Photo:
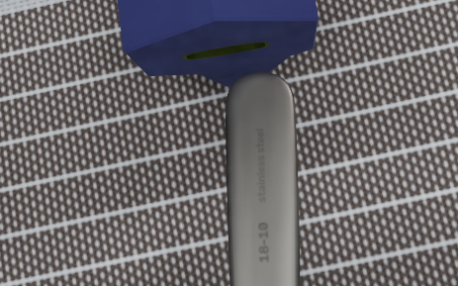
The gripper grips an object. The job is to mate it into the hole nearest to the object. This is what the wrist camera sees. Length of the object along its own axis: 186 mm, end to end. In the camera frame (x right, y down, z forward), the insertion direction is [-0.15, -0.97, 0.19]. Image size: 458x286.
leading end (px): (259,73)
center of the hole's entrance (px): (225,50)
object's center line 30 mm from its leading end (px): (263,224)
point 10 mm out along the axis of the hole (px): (233,97)
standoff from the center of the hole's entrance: 7.2 mm
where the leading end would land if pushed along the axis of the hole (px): (253,38)
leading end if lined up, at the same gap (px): (231,84)

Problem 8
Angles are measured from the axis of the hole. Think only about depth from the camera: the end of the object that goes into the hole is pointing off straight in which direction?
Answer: Away from the camera

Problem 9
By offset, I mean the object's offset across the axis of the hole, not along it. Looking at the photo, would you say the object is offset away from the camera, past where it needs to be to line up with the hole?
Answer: No

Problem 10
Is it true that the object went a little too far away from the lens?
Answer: No

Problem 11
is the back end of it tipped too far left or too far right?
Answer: left

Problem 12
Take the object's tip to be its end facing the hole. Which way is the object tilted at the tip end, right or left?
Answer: Right
